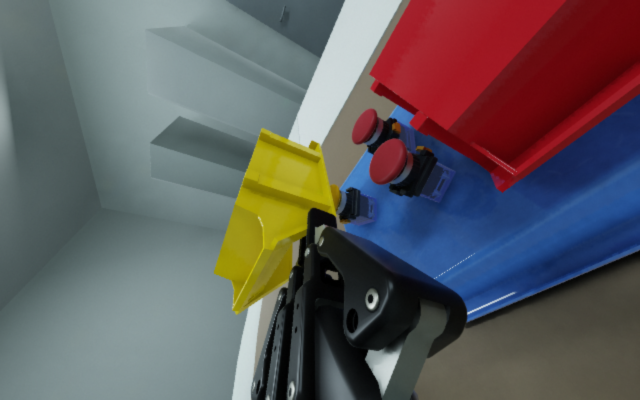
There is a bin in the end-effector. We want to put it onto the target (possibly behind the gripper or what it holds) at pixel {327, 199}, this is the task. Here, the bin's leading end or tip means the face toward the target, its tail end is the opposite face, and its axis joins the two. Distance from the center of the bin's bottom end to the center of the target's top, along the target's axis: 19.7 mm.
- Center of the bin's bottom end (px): (306, 205)
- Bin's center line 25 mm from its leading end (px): (287, 200)
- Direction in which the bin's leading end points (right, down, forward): [0.89, 0.29, 0.36]
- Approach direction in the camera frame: [0.88, 0.26, 0.39]
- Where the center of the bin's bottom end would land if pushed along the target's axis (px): (320, 209)
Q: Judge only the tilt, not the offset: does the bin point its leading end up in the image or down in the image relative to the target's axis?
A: Down
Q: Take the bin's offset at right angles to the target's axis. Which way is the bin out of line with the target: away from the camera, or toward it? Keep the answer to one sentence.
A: It is out of line away from the camera.
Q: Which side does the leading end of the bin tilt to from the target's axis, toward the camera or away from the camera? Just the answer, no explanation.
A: Toward
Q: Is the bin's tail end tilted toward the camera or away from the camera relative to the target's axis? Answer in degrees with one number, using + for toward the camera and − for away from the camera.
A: -2
